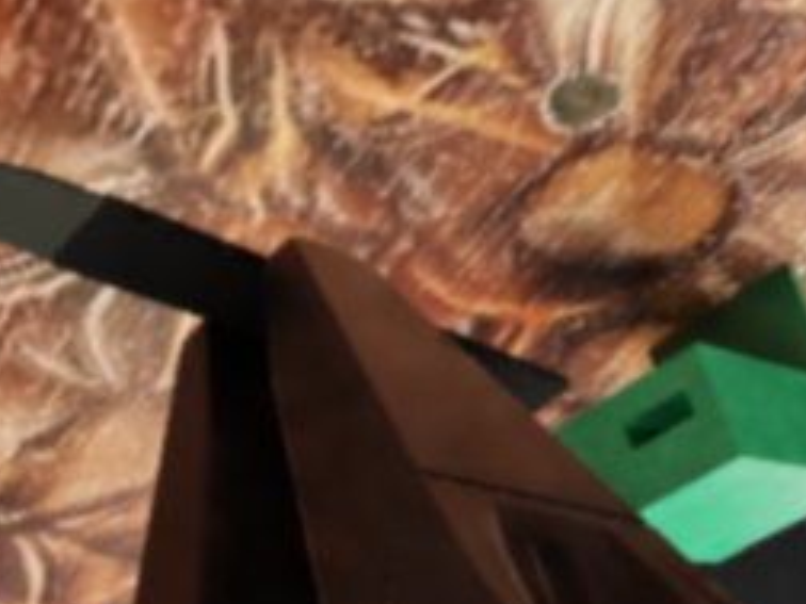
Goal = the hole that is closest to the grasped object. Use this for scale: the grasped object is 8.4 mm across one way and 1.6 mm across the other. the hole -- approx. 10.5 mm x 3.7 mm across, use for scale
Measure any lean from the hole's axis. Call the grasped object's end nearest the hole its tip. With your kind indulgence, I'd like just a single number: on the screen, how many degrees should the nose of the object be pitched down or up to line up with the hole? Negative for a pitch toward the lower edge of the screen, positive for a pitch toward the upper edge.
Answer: +7°
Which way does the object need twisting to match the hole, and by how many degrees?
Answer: Clockwise, 8°
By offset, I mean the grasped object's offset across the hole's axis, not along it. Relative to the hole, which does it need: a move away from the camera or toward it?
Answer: away
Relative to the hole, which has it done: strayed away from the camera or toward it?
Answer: toward
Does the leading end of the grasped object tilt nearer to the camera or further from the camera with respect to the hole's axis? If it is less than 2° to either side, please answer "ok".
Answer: nearer
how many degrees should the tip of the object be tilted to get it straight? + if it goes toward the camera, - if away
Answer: -3°
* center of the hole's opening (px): (658, 420)
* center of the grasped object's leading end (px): (543, 402)
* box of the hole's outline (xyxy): [622, 388, 695, 451]
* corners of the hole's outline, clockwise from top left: (622, 425), (684, 388), (695, 414), (632, 451)
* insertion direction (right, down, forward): [0.64, 0.29, 0.71]
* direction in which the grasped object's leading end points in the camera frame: [0.65, 0.40, 0.64]
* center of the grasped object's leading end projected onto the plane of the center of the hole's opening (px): (667, 424)
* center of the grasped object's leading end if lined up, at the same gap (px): (534, 397)
